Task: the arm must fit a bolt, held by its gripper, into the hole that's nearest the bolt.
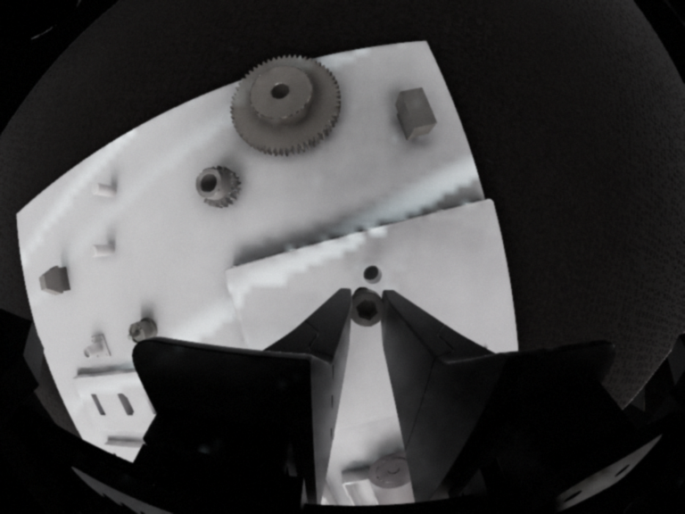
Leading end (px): [362, 295]
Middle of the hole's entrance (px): [372, 274]
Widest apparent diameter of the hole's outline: 18 px
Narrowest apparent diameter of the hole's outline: 18 px
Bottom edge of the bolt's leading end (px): [362, 305]
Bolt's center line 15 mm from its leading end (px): [364, 302]
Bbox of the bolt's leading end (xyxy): [353, 286, 371, 304]
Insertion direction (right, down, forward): [0.00, -0.06, 1.00]
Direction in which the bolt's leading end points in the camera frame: [0.01, -0.04, 1.00]
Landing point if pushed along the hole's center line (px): [360, 290]

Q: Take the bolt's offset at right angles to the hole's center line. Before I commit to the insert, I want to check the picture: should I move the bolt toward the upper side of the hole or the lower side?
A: Move it toward the upper side in the picture.

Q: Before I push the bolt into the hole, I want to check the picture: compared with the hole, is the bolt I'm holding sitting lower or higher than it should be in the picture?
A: lower
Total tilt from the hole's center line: 0.9°
